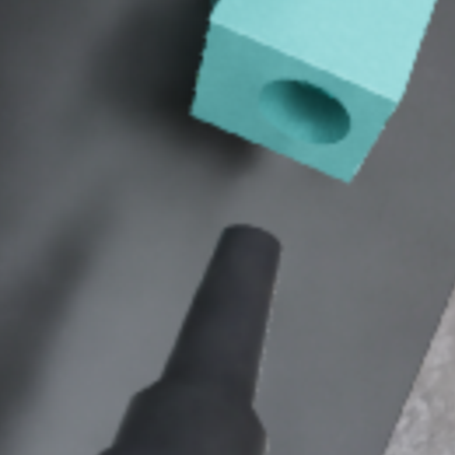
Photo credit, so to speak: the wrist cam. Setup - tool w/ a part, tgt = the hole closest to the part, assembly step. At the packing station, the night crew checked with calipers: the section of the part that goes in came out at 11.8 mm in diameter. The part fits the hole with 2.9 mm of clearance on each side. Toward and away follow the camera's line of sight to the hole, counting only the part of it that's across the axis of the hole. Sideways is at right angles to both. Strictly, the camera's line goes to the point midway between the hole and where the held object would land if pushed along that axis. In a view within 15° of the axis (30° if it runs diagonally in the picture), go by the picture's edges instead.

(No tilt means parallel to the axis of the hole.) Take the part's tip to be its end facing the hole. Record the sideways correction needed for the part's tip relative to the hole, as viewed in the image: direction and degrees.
Right, 5°
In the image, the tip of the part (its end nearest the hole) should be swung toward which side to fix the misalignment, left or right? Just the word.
right
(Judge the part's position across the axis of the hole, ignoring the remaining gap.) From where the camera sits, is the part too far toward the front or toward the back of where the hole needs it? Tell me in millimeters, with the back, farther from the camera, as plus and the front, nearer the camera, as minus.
-4 mm
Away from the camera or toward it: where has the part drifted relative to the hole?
Toward it
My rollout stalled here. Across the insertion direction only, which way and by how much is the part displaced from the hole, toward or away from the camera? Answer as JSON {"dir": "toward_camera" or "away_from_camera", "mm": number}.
{"dir": "toward_camera", "mm": 4}
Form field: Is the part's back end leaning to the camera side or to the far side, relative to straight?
The back end leans 6° to the camera side.
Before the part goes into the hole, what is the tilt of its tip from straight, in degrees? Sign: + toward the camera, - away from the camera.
-6°
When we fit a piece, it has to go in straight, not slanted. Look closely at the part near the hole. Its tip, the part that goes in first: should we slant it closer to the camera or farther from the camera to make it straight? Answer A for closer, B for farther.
A
